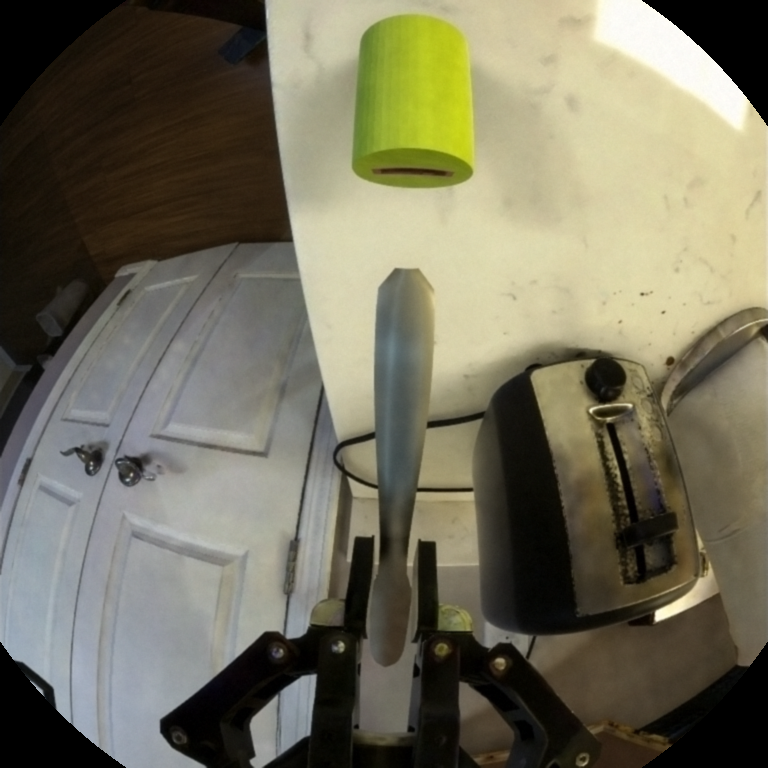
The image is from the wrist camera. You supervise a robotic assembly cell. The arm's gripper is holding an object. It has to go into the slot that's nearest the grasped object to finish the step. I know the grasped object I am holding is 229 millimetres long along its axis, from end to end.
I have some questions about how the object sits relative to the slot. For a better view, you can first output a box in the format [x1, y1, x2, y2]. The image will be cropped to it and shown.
[220, 140, 660, 580]
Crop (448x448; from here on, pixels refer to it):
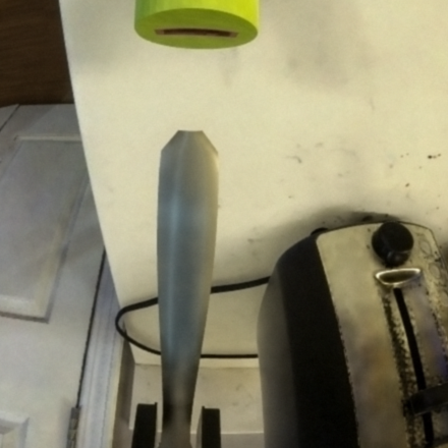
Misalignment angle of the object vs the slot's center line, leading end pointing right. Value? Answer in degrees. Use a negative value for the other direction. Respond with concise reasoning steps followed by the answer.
Leading end at (190, 130)
50 mm back along its center line: (184, 296)
If it were straight, that would be at (183, 295)
The difference has a component of 0.9 px right
At about 3.19 px/mm, that's 0.9 / 3.19 = 0.3 mm
Its tail end leans asin(0.3 / 50) = 0° that way
So: 0
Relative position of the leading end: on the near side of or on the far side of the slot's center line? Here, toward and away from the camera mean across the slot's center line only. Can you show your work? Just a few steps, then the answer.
Leading end at (190, 130), slot at (196, 31)
Gap along the axis ≈ 28.5 mm
Pushed straight in, it lands at (193, 34)
Its miss has a component of 2.8 px to the far side
Scale that way ≈ 1.17 px/mm
Offset = 2.8 / 1.17 = 2.4 mm
So: Far side
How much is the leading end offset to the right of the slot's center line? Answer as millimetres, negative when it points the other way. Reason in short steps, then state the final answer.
Leading end at (190, 130), slot at (196, 31)
Gap along the axis ≈ 28.5 mm
Pushed straight in, it lands at (193, 34)
Its miss has a component of 3.2 px left
Scale that way ≈ 3.61 px/mm
Offset = 3.2 / 3.61 = 0.9 mm
So: -0.9
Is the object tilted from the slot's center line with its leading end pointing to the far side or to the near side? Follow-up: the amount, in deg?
Far side, 1 deg
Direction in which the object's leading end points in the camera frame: [0.02, -0.96, -0.29]
